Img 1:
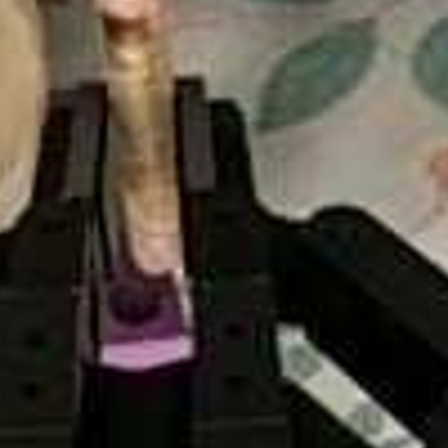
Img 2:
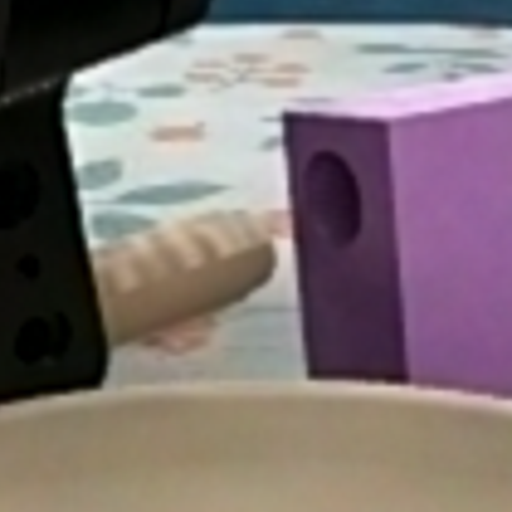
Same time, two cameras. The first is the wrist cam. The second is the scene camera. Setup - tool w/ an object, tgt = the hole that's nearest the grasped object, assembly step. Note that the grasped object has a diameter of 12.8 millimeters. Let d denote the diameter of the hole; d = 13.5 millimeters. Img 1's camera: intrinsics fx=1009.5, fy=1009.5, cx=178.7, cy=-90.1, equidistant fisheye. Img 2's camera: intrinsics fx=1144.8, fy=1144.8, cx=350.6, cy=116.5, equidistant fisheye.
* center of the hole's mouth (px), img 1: (134, 301)
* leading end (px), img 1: (160, 257)
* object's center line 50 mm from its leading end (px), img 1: (143, 107)
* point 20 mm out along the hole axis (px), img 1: (142, 252)
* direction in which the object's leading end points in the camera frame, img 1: [0.05, 0.83, 0.56]
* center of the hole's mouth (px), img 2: (331, 199)
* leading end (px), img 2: (253, 246)
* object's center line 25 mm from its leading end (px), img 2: (100, 299)
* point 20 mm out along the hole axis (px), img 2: (200, 228)
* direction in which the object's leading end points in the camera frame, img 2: [0.70, -0.19, 0.69]
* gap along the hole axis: 9 mm
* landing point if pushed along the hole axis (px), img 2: (308, 233)
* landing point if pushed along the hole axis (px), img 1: (156, 279)
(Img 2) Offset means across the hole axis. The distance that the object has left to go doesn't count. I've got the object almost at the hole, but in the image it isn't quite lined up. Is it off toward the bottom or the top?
bottom
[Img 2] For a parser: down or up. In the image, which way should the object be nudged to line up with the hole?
up
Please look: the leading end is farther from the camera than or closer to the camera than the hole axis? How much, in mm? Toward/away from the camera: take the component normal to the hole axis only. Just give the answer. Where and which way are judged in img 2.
farther, 8 mm
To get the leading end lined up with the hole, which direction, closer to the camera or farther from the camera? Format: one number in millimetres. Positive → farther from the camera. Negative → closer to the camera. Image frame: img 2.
-8
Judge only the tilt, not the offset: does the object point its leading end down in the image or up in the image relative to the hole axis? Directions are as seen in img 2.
up
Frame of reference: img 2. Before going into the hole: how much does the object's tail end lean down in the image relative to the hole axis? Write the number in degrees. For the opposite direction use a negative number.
5
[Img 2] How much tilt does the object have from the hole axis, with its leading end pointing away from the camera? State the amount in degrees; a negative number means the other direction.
9
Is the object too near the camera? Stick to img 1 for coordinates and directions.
No
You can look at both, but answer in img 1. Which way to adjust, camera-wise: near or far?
Near.
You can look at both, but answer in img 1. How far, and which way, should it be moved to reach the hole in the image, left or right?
4 mm left
